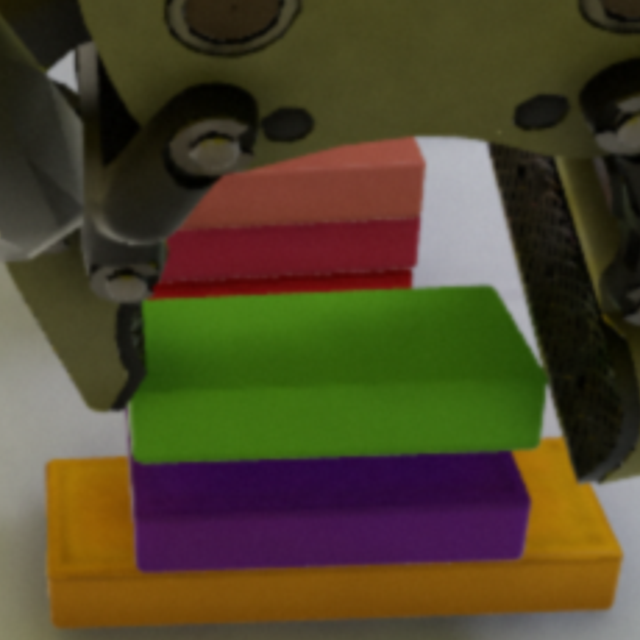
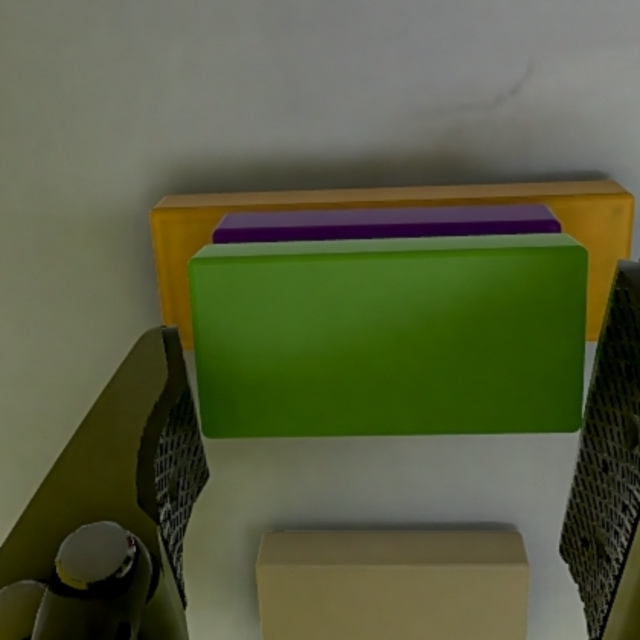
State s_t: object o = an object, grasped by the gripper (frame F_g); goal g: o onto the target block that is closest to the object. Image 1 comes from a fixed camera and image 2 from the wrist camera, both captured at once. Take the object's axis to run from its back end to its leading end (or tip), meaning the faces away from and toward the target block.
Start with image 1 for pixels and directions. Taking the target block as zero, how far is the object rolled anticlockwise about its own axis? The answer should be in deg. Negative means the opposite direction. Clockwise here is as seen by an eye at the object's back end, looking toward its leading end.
0

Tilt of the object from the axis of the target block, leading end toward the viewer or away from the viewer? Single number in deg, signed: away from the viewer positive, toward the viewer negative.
-6

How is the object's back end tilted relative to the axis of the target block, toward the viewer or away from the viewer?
Away
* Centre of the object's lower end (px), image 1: [318, 406]
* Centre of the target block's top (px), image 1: [316, 446]
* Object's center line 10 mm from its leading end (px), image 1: [320, 351]
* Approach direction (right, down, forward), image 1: [0.10, 0.84, 0.53]
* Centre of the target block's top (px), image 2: [385, 306]
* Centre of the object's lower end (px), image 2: [385, 325]
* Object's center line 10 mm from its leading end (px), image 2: [386, 342]
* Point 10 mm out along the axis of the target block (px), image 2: [385, 328]
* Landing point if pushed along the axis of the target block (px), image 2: [385, 307]
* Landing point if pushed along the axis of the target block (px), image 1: [316, 446]

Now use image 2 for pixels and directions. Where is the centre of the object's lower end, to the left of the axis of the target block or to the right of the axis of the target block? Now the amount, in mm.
0.0 mm
